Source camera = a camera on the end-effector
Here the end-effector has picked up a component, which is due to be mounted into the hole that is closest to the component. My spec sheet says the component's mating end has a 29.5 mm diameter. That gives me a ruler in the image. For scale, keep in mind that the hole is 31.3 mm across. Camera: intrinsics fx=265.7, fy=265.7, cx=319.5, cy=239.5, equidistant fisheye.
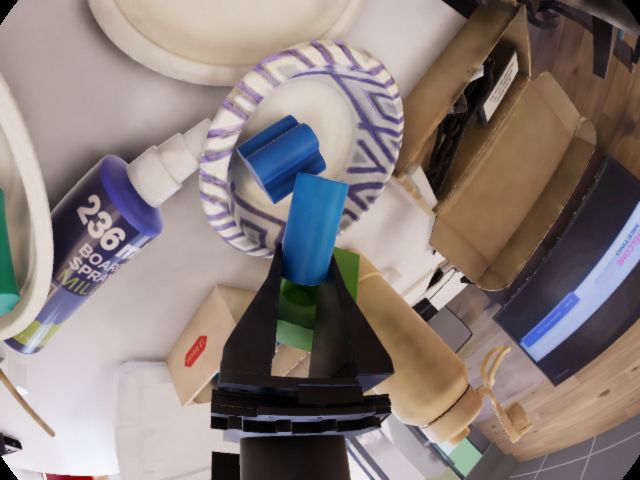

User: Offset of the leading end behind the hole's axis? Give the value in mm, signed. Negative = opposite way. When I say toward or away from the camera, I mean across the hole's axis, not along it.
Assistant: -15
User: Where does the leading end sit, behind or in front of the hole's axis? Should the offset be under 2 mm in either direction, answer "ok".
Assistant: in front
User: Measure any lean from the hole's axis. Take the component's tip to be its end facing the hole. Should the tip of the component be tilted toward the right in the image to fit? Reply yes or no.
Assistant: no
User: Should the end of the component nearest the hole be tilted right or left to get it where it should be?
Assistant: left
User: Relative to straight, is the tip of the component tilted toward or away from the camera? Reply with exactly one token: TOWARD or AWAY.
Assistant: TOWARD
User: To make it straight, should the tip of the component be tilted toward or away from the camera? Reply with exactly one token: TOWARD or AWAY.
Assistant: AWAY
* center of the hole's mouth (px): (302, 289)
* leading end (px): (301, 274)
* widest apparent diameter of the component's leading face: 49 px
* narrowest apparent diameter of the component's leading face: 19 px
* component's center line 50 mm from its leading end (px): (320, 192)
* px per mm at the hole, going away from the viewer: 1.0
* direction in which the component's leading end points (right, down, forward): [-0.22, 0.94, 0.26]
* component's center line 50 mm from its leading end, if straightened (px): (324, 203)
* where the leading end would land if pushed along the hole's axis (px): (291, 303)
